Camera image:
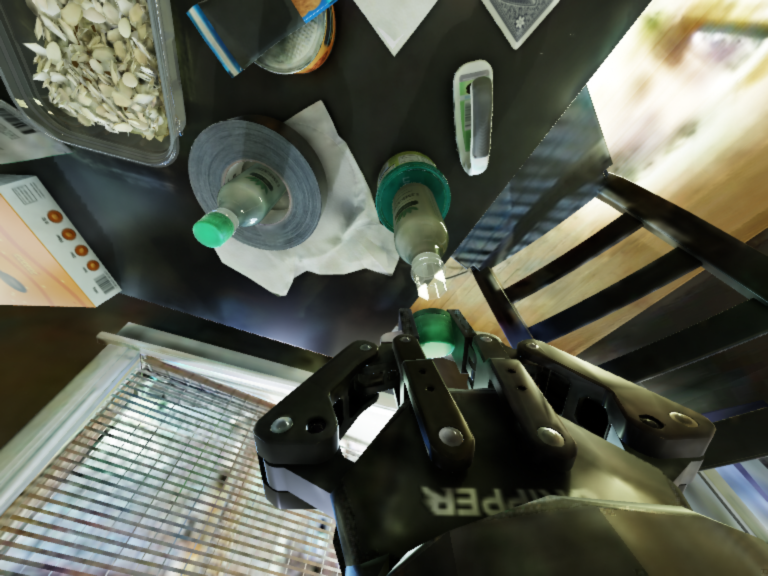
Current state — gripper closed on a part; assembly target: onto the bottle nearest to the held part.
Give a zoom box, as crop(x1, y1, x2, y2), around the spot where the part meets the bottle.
crop(360, 250, 500, 390)
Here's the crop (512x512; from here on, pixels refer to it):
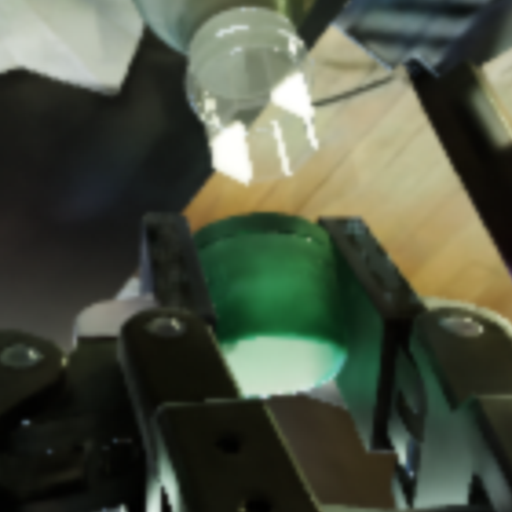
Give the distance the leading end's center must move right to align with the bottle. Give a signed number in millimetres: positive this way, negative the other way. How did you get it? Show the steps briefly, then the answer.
Leading end at (254, 251), bottle at (263, 142)
Gap along the axis ≈ 25.2 mm
Pushed straight on, it lands at (237, 156)
Its miss has a component of 28.1 px left
Scale that way ≈ 5.41 px/mm
Offset = 28.1 / 5.41 = 5.2 mm
=> +5.2
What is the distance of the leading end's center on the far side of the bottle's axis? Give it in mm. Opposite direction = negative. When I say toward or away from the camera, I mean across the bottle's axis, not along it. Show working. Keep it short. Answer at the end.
Leading end at (254, 251), bottle at (263, 142)
Gap along the axis ≈ 25.2 mm
Pushed straight on, it lands at (237, 156)
Its miss has a component of 8.9 px to the far side
Scale that way ≈ 4.1 px/mm
Offset = 8.9 / 4.1 = 2.2 mm
=> +2.2
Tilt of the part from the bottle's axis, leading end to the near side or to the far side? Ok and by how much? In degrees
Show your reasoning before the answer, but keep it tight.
Leading end at (254, 251)
20 mm back along its center line: (268, 363)
If it were straight, that would be at (271, 345)
The difference has a component of 21.0 px to the far side
At about 4.17 px/mm, that's 21.0 / 4.17 = 5.0 mm
Its rear end leans asin(5.0 / 20) = 14° that way, so its leading end points to the near side
=> Near side, 14°
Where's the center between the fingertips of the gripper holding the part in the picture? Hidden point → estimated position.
(247, 267)
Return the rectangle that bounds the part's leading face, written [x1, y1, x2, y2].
[179, 211, 331, 287]
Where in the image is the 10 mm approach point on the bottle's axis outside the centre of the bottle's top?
(270, 177)
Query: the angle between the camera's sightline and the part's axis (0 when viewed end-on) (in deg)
61°
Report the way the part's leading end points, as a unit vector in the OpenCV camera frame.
[0.00, -0.80, 0.60]
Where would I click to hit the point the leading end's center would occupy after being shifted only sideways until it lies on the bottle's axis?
(283, 237)
